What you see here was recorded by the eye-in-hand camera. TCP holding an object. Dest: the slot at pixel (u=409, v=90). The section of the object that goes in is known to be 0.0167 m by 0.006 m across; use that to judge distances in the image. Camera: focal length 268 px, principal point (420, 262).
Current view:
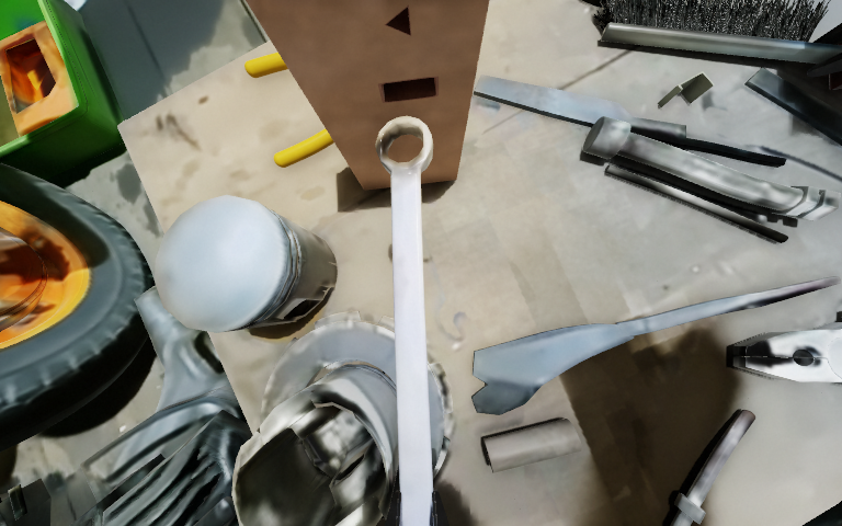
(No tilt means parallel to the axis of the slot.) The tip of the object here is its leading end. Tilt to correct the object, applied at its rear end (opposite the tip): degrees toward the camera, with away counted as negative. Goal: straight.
3.2°
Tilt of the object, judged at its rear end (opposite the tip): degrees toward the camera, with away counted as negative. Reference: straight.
-3.2°
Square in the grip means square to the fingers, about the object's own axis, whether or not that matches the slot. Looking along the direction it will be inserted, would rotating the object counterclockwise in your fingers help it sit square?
No
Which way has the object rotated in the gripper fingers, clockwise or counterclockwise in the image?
Counterclockwise
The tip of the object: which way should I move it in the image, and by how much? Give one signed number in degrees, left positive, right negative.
3.8°
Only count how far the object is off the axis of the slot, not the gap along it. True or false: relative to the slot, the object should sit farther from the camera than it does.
True
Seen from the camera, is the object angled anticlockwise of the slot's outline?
Yes
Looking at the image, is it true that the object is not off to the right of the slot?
Yes
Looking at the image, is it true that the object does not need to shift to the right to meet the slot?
No
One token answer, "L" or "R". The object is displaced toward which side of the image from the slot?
L
